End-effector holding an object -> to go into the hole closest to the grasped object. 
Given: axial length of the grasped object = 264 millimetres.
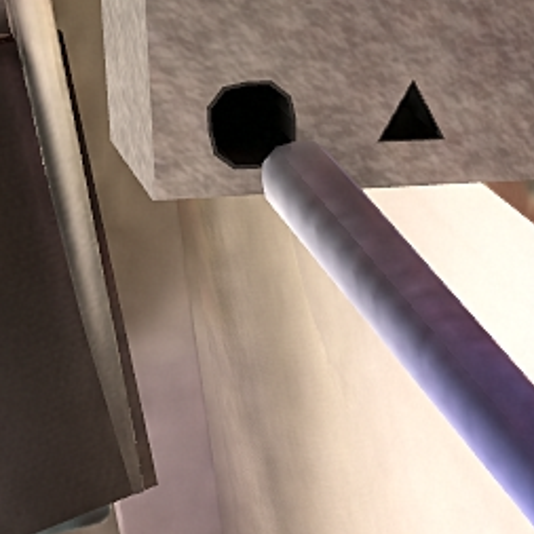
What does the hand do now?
Swing the object's tail end 4 degrees left and 9 degrees toward the top of the picture, pivoting on its leading end. Move the object 1 mm left and 1 mm toward the top of the picture. Then push it straight in.
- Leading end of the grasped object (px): (291, 167)
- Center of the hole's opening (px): (252, 125)
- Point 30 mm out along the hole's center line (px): (350, 228)
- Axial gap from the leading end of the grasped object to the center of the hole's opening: 10 mm
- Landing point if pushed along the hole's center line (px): (262, 137)
